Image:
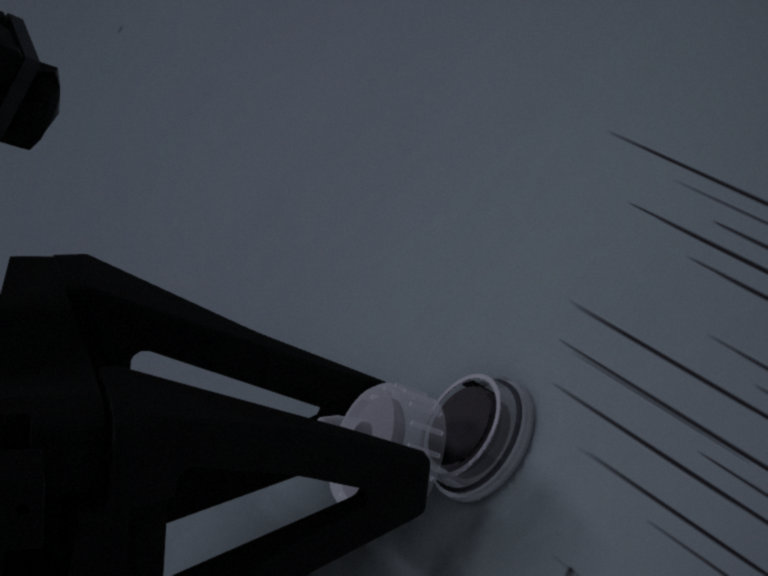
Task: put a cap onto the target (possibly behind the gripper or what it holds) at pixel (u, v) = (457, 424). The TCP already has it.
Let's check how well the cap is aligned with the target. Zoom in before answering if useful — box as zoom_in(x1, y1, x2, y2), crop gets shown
zoom_in(300, 316, 560, 576)
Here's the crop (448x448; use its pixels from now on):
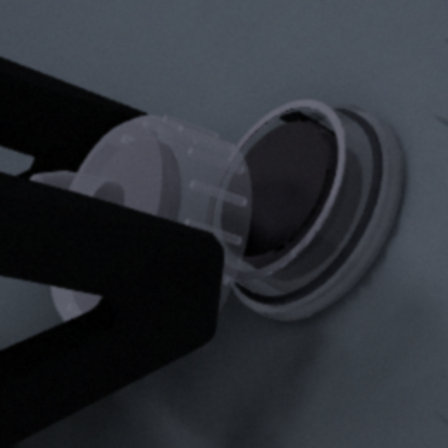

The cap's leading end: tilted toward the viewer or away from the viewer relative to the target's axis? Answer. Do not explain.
Toward

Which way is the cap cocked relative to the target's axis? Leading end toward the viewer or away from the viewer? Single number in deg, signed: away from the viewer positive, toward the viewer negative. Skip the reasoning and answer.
-6

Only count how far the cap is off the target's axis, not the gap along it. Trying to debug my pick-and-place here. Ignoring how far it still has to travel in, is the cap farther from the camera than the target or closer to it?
Farther

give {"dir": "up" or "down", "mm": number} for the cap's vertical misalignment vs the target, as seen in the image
{"dir": "down", "mm": 12}

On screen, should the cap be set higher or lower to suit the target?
higher

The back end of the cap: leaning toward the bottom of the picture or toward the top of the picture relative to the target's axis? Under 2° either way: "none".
Down

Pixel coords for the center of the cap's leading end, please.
[187, 250]

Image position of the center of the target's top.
[271, 187]

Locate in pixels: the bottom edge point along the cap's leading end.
[142, 363]

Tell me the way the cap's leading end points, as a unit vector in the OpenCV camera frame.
[0.84, 0.32, 0.43]

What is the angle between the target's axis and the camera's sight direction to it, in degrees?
55

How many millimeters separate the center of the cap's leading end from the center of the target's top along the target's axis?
4 mm

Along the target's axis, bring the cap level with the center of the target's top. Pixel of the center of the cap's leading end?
[208, 262]
